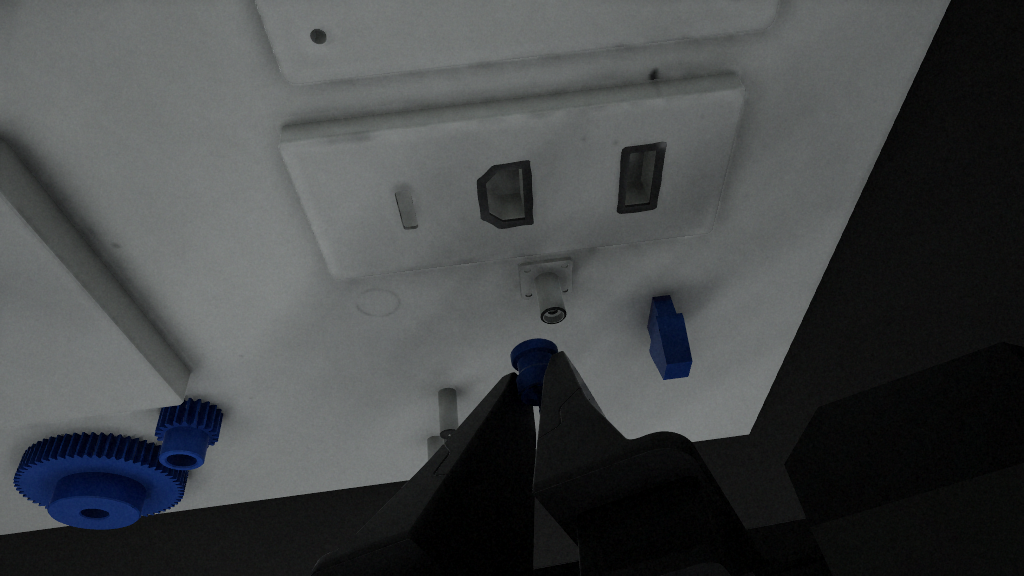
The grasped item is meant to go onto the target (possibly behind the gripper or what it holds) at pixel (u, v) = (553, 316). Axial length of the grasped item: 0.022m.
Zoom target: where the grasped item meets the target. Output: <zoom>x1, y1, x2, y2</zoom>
<zoom>470, 290, 600, 420</zoom>
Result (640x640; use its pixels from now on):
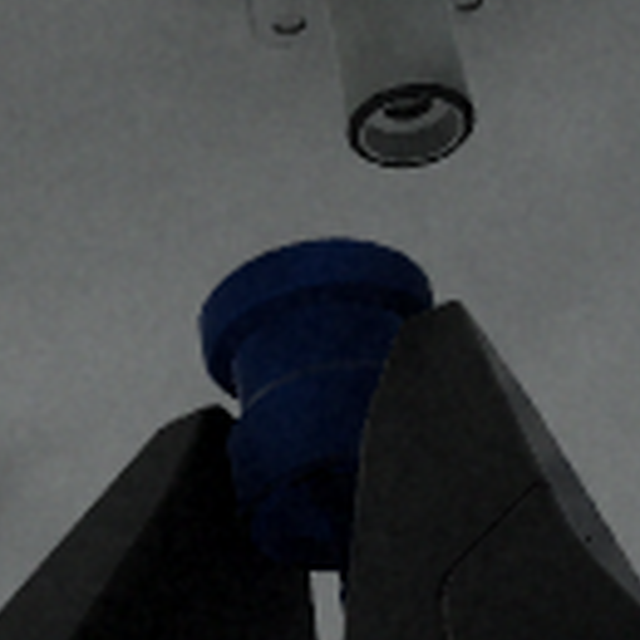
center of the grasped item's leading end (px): [313, 303]
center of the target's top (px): [412, 131]
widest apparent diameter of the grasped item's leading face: 236 px
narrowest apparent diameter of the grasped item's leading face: 131 px
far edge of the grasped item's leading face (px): [327, 366]
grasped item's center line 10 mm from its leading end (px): [340, 442]
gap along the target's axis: 1.45 cm
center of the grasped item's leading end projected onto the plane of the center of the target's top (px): [282, 118]
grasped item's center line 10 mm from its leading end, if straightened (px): [336, 441]
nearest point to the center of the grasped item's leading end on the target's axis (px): [448, 314]
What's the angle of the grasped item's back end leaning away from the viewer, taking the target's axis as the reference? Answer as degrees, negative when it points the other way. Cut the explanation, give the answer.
1
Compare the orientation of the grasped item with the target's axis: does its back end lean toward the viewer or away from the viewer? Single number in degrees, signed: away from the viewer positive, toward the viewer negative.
1
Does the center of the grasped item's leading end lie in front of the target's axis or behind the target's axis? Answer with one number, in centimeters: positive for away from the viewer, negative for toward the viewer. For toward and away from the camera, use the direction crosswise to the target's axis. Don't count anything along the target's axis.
-0.37
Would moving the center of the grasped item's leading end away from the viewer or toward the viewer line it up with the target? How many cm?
0.37 cm away
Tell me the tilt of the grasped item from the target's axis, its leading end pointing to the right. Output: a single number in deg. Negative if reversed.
-1
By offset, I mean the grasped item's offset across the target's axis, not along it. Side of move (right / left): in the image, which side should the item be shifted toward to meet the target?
Right
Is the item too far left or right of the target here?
left
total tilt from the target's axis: 2°
